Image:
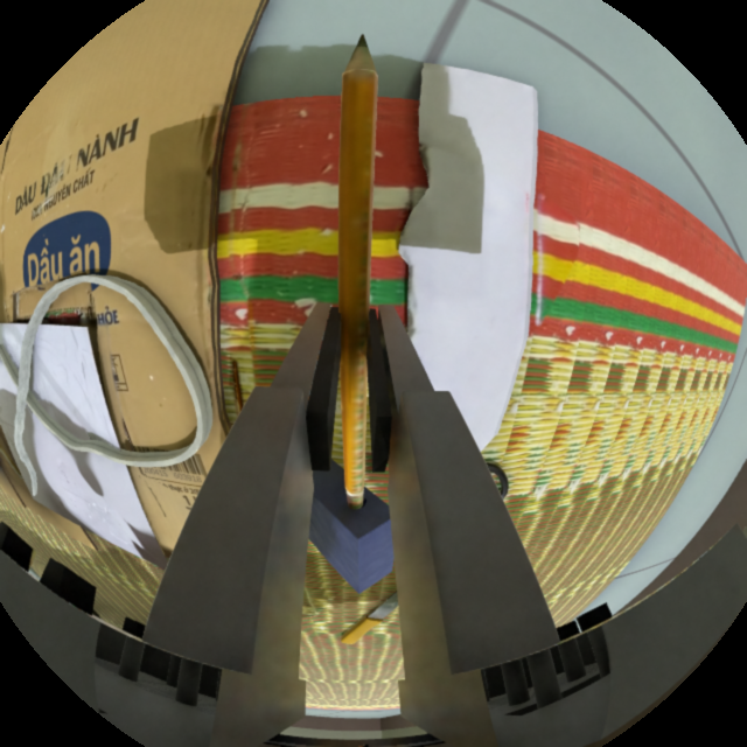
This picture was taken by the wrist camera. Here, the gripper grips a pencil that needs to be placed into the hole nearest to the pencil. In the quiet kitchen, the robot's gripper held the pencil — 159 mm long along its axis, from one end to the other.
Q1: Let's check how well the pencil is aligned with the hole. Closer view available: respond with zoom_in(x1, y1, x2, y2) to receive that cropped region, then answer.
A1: zoom_in(300, 420, 420, 540)
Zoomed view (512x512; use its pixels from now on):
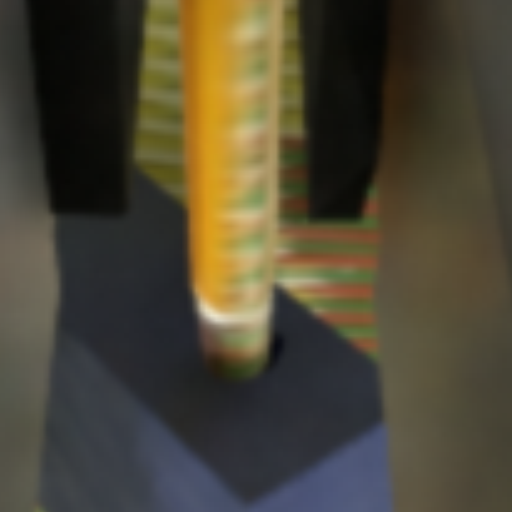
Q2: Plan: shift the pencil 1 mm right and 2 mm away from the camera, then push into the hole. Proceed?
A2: No. Swing the pencil's back end 12.4° away from the camera, pivoting on its leading end. Then make that move, and slide it straight in.
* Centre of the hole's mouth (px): (242, 347)
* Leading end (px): (235, 357)
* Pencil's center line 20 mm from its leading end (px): (233, 245)
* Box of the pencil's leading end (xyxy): [202, 331, 268, 385]
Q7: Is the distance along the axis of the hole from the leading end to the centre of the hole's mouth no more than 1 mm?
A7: Yes
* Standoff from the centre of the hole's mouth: 1 mm
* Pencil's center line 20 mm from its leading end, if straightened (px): (233, 212)
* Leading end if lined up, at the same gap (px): (242, 343)
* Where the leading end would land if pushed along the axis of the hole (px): (235, 361)
